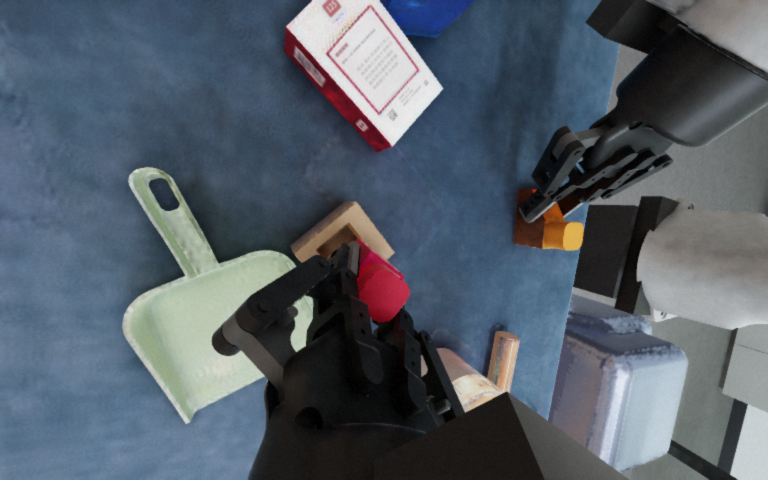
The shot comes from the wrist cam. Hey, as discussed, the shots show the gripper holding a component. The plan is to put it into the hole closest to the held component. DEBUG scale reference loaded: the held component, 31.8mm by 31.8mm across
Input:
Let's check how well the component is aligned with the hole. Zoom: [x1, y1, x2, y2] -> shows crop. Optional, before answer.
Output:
[280, 180, 450, 350]
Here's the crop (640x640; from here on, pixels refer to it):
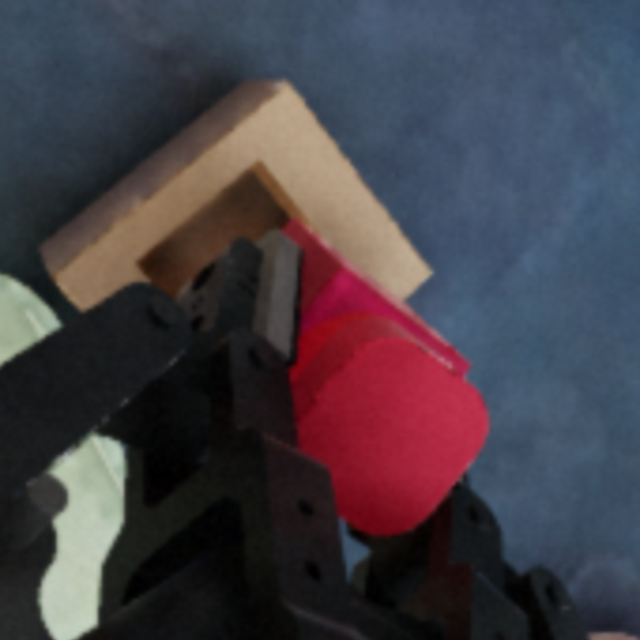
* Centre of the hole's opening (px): (247, 269)
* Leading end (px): (302, 321)
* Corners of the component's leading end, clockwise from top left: (293, 215), (406, 304), (311, 421), (193, 339)
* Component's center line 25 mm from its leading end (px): (333, 363)
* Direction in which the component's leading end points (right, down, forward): [-0.30, -0.23, 0.93]
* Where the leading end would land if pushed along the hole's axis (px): (295, 315)
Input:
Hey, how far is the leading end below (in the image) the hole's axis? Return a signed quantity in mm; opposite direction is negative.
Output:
10
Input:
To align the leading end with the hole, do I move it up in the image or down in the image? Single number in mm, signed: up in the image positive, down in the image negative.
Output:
10
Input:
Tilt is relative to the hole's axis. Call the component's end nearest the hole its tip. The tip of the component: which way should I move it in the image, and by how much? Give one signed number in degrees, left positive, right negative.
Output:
4°
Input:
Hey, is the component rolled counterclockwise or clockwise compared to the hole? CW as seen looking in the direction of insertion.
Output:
Counterclockwise
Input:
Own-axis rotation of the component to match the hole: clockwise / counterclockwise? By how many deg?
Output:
13 deg clockwise
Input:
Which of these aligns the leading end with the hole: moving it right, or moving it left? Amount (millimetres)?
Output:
10 mm left
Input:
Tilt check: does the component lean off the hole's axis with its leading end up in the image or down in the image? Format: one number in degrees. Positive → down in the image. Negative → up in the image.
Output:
-5
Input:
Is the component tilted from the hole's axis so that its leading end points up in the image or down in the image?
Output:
Up
